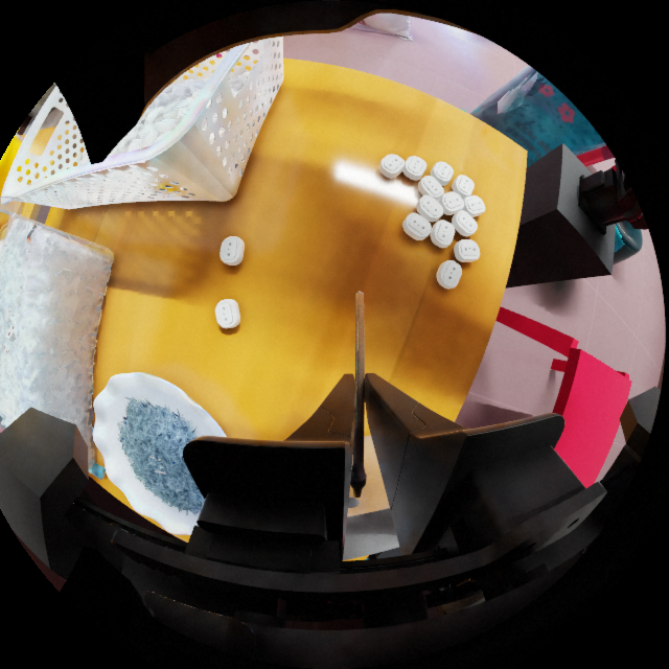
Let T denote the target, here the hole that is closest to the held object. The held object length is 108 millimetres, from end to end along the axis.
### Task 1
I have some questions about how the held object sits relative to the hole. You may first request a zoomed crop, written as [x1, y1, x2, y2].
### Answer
[310, 420, 420, 530]
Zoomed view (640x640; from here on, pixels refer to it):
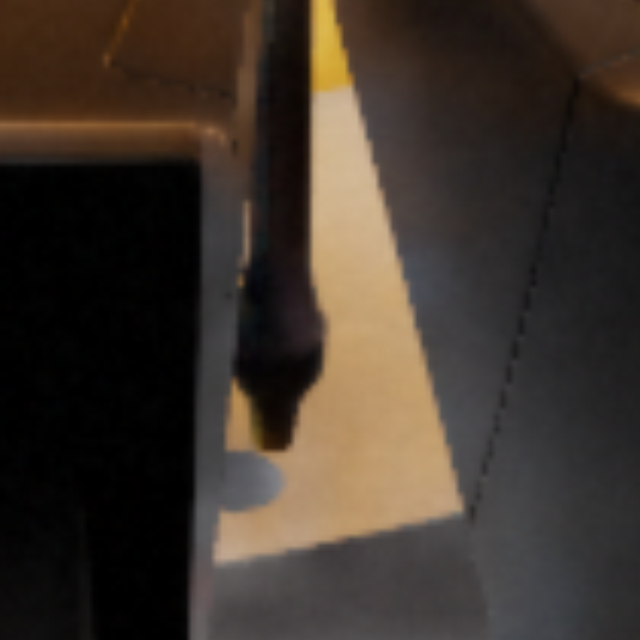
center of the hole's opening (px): (233, 480)
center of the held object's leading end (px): (272, 438)
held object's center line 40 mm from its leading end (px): (283, 109)
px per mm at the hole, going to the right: 10.7
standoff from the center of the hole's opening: 2.9 mm
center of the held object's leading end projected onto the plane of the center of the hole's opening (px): (271, 460)
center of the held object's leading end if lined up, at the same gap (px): (234, 458)
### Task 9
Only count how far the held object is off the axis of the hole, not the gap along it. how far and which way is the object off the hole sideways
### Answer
3.5 mm right
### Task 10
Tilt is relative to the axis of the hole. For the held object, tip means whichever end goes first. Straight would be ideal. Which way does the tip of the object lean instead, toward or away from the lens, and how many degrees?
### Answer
Away from the lens, 8°
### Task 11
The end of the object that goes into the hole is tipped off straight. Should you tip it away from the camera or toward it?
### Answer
toward
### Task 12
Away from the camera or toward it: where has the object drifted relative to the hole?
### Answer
Away from it
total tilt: 8°
